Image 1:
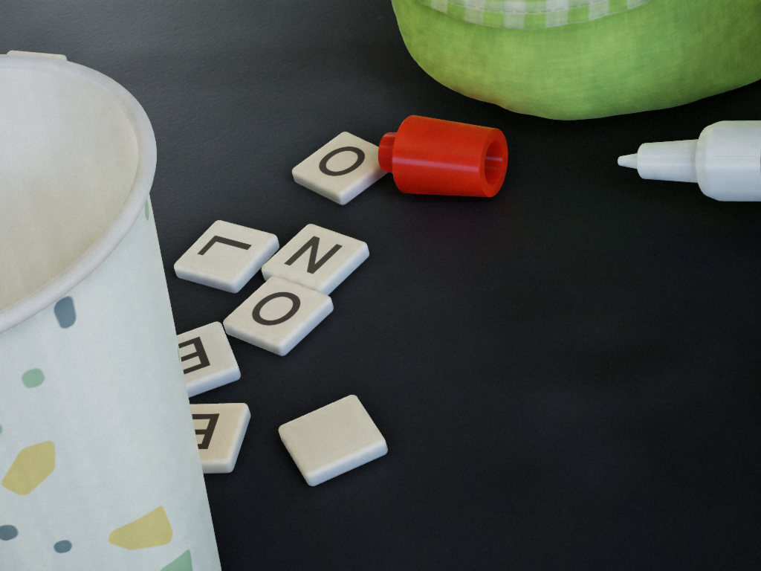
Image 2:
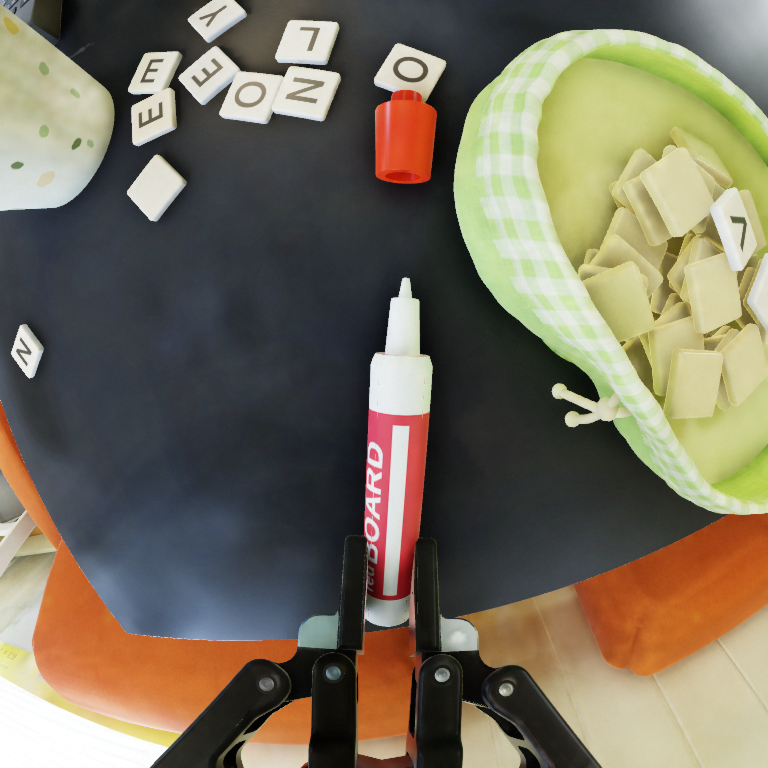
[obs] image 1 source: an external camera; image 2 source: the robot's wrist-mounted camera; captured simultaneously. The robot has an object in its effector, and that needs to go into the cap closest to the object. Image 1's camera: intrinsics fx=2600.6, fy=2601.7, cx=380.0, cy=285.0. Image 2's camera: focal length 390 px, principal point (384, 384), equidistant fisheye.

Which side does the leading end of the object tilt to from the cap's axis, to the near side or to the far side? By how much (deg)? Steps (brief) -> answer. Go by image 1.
If it were straight, the object would be seen about 69° from end-on
It's seen about 65° from end-on
Its rear end leans 69 - 65 = 4° to the near side, so its leading end points to the far side
Final answer: 4 degrees to the far side
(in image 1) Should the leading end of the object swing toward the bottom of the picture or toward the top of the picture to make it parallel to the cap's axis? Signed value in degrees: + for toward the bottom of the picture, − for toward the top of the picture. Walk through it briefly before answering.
Leading end at (618, 161)
30 mm back along its center line: (741, 160)
If it were straight, that would be at (744, 173)
The difference has a component of 12.2 px toward the top of the picture
At about 4.5 px/mm, that's 12.2 / 4.5 = 2.7 mm
Its rear end leans asin(2.7 / 30) = 5° that way, so its leading end points toward the bottom of the picture
Final answer: -5
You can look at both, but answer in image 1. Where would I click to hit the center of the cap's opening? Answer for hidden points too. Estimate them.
(494, 163)
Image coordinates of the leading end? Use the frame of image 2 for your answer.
(406, 278)
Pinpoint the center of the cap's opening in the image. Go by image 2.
(403, 177)
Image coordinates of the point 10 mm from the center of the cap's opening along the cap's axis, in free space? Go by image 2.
(401, 208)
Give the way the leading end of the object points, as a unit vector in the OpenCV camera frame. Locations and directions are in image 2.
[0.05, -0.99, -0.14]
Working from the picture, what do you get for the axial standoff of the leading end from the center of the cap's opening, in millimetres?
30.8
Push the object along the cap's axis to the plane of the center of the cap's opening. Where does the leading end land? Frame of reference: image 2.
(411, 175)
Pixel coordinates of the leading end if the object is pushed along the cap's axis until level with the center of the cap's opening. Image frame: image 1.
(495, 148)
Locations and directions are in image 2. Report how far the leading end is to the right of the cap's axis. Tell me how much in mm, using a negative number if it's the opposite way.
2.3
